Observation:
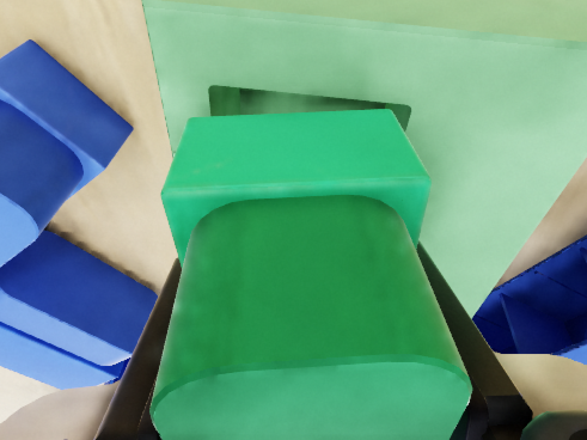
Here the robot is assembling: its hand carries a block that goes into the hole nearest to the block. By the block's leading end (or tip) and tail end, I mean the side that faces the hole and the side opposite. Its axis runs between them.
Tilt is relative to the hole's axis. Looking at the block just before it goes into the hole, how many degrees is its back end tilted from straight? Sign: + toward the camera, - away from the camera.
+6.2°
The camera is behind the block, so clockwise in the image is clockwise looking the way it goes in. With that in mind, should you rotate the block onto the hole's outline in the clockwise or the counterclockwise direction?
Rotate it in the clockwise direction.
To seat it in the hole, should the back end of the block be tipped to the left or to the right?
left
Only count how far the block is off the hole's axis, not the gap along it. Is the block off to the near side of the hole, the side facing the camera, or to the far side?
near
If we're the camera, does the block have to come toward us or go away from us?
away from us
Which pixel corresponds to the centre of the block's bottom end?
(295, 260)
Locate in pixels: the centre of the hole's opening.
(297, 230)
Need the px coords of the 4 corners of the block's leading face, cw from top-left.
(185, 117), (393, 107), (360, 344), (235, 352)
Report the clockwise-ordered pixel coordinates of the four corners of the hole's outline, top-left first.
(207, 84), (413, 105), (350, 317), (230, 303)
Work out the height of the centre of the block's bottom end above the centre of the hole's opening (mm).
10
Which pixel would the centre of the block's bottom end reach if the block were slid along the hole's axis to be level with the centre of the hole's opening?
(299, 224)
